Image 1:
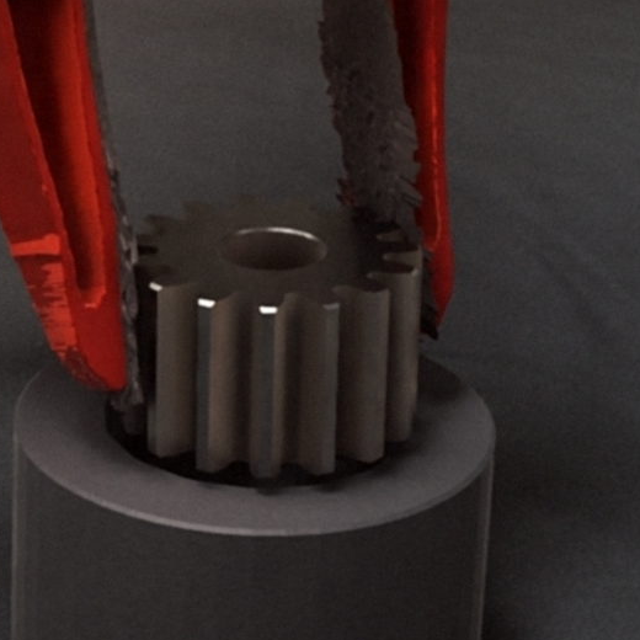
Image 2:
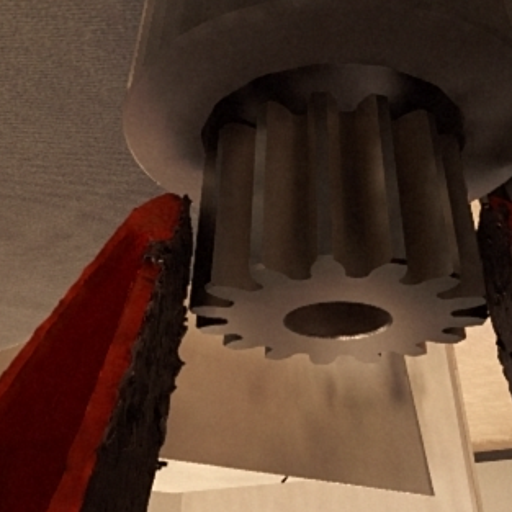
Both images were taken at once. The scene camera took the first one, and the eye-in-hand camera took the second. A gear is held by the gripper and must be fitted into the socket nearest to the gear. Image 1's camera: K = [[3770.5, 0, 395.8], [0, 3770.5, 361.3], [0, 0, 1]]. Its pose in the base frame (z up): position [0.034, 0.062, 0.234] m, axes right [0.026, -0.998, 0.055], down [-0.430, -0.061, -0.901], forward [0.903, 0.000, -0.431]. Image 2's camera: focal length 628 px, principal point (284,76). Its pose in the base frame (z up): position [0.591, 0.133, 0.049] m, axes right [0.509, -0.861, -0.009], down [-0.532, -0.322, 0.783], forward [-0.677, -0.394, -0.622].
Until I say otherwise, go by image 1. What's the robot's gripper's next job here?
Move the gear 2 mm left and 3 mm away from the camera. Then guide it straight in.
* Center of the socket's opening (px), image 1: (255,417)
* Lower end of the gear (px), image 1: (267,414)
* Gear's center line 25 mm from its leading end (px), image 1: (271,252)
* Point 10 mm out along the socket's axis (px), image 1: (258,354)
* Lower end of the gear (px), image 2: (331,167)
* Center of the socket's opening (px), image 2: (332,146)
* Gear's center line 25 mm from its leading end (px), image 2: (337,317)
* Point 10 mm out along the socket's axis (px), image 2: (335,200)
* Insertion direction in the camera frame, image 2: [0.01, -0.78, 0.62]
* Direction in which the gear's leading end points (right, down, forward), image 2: [0.01, -0.76, 0.64]
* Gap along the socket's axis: 2 mm
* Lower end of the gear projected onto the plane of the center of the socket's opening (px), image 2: (331,157)
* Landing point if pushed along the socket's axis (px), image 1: (266,427)
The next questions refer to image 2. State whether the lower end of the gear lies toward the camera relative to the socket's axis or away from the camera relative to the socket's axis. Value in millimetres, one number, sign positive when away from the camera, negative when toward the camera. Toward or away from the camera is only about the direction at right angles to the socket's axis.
3
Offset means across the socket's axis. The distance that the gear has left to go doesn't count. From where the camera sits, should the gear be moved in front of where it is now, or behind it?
in front
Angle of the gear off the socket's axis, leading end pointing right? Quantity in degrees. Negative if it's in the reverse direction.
0
